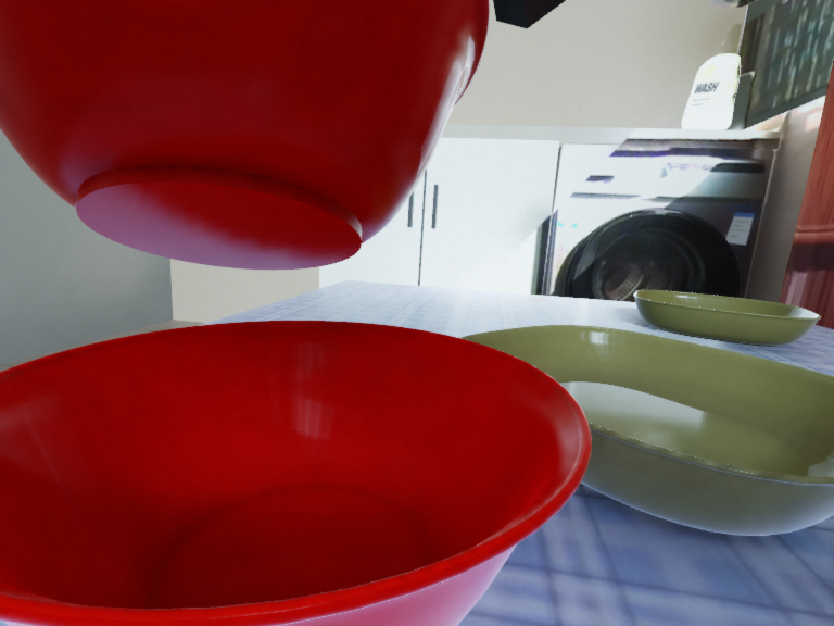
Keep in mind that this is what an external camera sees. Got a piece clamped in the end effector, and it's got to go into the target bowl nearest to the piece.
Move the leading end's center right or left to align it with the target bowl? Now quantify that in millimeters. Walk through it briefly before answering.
Leading end at (235, 238), target bowl at (301, 377)
Gap along the axis ≈ 27.2 mm
Pushed straight in, it lands at (238, 359)
Its miss has a component of 63.0 px left
Scale that way ≈ 4.88 px/mm
Offset = 63.0 / 4.88 = 12.9 mm
Answer: Right, 12.9 mm
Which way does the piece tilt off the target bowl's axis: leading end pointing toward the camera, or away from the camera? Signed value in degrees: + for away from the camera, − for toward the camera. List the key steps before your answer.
If it were straight, the piece would be seen about 88° from end-on
It's seen about 107° from end-on
Its rear end leans 107 - 88 = 19° away from the camera, so its leading end points toward the camera
Answer: -19
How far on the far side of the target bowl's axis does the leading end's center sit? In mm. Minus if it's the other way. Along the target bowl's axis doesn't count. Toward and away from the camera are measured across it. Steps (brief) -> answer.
Leading end at (235, 238), target bowl at (301, 377)
Gap along the axis ≈ 27.2 mm
Pushed straight in, it lands at (238, 359)
Its miss has a component of 21.3 px away from the camera
Scale that way ≈ 1.44 px/mm
Offset = 21.3 / 1.44 = 14.8 mm
Answer: 14.8
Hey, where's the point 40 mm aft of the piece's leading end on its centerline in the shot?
(245, 71)
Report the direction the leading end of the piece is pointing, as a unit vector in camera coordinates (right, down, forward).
[0.01, 0.99, -0.15]
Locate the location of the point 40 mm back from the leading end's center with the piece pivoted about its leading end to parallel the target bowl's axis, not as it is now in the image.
(232, 35)
